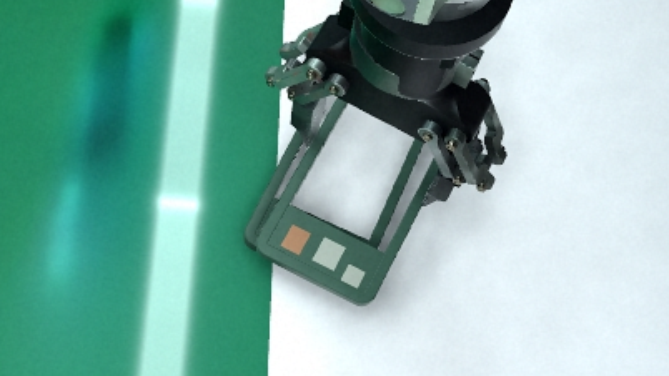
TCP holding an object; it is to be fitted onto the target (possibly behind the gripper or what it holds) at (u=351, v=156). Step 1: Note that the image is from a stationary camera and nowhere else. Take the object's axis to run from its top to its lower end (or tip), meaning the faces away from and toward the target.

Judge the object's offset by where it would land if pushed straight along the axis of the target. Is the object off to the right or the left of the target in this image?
The right
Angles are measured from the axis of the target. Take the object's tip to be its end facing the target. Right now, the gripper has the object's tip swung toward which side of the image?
Right
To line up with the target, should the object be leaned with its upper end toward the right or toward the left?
Its upper end should be leaned toward the right.
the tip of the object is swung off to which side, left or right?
right
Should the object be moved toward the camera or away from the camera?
away from the camera
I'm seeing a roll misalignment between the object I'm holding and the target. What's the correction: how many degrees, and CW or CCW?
4° CCW
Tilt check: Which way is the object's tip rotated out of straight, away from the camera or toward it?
The tip is rotated 7° away from the camera.
